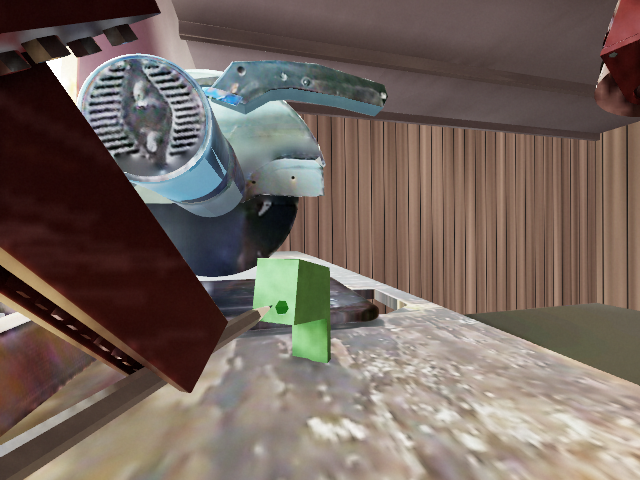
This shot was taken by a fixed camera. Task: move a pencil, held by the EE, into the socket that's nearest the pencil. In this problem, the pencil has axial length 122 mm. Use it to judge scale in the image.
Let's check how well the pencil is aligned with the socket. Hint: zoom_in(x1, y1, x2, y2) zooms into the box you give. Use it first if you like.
zoom_in(220, 250, 320, 350)
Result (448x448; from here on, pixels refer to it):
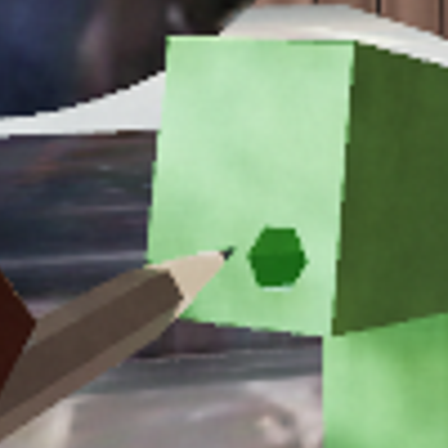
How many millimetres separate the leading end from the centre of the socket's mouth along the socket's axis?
6.0 mm
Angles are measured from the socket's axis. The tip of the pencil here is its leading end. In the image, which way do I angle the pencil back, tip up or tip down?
Tip down
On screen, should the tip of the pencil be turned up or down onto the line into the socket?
down
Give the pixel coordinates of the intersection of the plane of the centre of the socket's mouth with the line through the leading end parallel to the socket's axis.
(260, 247)
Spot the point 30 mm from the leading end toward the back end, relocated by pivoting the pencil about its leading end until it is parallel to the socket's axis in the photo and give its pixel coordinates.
(59, 259)
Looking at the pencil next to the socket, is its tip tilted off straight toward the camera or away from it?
Its tip is tilted off away from the camera.
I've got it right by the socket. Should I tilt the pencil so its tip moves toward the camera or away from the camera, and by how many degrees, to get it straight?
Tip toward the camera, 2°
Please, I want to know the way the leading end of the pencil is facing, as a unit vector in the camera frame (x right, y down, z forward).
[0.31, -0.06, 0.95]
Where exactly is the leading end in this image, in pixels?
(233, 249)
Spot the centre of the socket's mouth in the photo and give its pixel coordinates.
(277, 258)
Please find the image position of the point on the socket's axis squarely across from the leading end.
(250, 260)
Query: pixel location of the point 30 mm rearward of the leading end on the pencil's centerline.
(73, 345)
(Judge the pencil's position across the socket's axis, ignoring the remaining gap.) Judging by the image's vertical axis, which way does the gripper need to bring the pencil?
Down
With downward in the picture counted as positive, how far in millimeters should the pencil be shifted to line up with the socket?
+1.4 mm
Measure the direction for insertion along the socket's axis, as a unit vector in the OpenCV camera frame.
[0.37, 0.19, 0.91]
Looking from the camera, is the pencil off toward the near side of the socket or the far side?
Far side
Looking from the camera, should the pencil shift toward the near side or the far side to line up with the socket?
Near side
